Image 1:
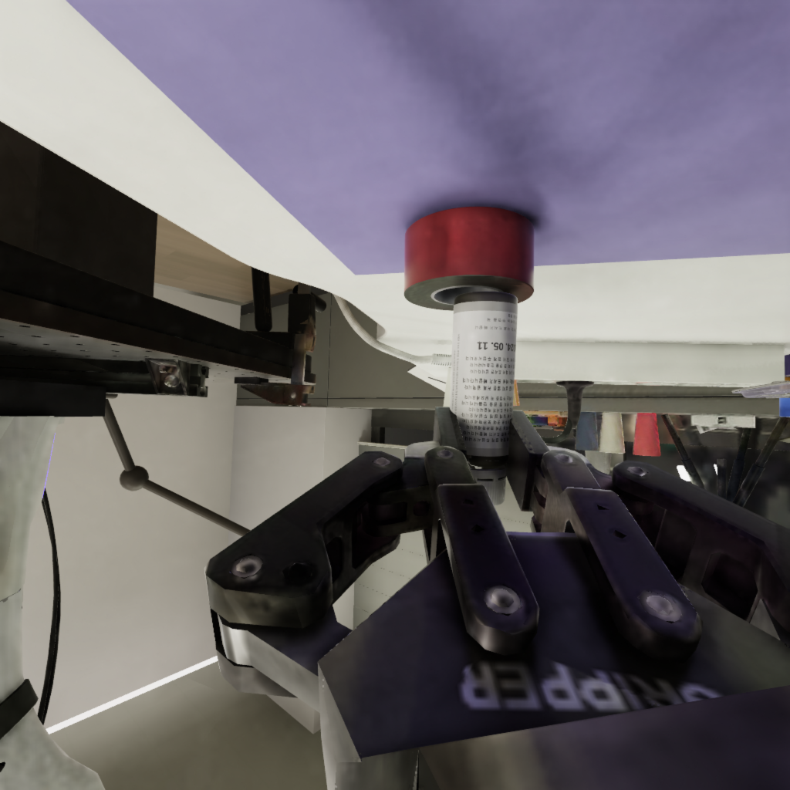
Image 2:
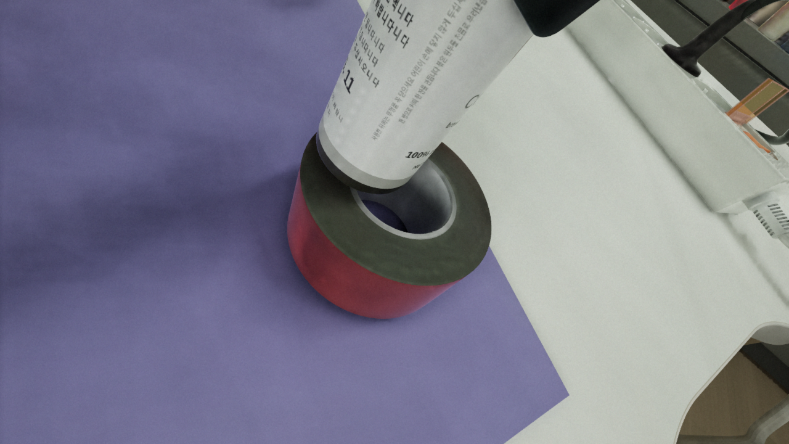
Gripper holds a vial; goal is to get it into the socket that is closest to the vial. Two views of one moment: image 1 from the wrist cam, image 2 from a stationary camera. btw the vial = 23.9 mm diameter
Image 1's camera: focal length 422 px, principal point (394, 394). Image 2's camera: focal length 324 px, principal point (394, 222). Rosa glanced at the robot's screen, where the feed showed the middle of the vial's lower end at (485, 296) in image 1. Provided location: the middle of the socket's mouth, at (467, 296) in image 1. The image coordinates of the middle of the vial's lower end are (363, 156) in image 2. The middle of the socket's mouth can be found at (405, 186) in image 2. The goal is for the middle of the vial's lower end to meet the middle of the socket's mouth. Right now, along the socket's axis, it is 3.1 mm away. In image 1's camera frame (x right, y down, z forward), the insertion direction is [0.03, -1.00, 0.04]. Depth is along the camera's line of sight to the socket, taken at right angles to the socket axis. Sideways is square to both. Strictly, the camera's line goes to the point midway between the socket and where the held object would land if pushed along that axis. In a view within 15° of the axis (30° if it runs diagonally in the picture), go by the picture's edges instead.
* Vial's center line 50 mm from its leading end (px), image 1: (479, 427)
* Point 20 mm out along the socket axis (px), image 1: (466, 345)
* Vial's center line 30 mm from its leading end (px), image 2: (433, 42)
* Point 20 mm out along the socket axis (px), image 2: (446, 128)
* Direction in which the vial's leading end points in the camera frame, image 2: [-0.47, 0.49, 0.73]
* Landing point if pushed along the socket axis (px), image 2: (359, 164)
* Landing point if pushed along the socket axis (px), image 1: (485, 288)
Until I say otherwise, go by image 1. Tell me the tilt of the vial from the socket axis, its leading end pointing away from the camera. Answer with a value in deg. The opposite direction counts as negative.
-5
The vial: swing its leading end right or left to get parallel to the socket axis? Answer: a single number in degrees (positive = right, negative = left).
-1
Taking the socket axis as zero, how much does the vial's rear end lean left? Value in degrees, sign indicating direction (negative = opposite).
1
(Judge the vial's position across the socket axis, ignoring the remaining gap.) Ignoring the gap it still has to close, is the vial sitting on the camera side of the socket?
Yes
